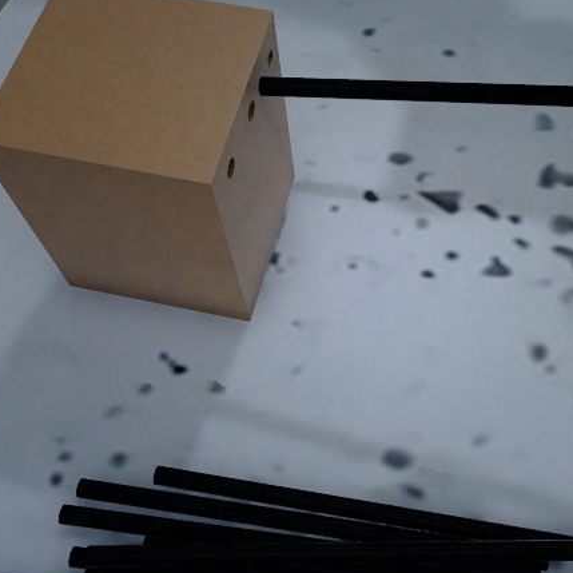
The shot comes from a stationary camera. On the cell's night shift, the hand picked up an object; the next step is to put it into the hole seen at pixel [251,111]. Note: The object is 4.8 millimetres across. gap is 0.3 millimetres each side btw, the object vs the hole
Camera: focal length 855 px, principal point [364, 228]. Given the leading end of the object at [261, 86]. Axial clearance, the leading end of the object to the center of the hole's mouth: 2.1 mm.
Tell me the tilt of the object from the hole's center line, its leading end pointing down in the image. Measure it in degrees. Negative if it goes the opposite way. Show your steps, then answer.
Leading end at [261, 86]
50 mm back along its center line: [463, 92]
If it were straight, that would be at [461, 120]
The difference has a component of 26.5 px up in the image
At about 4.25 px/mm, that's 26.5 / 4.25 = 6.2 mm
Its tail end leans asin(6.2 / 50) = 7° that way, so its leading end points down in the image
So: 7

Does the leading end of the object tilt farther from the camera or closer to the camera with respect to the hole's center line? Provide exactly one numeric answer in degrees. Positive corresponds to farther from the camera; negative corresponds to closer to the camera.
5

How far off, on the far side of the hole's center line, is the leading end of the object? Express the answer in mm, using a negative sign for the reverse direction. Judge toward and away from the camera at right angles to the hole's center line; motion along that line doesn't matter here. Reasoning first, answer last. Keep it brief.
Leading end at [261, 86], hole at [251, 111]
Gap along the axis ≈ 2.1 mm
Pushed straight in, it lands at [253, 84]
Its miss has a component of 2.0 px closer to the camera
Scale that way ≈ 1.05 px/mm
Offset = 2.0 / 1.05 = 1.9 mm
So: -1.9

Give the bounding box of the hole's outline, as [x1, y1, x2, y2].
[248, 100, 254, 122]

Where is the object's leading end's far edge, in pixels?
[264, 86]

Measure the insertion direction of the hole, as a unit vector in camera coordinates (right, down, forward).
[-0.98, -0.18, 0.11]

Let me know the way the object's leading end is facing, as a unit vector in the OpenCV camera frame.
[-0.98, -0.07, 0.21]
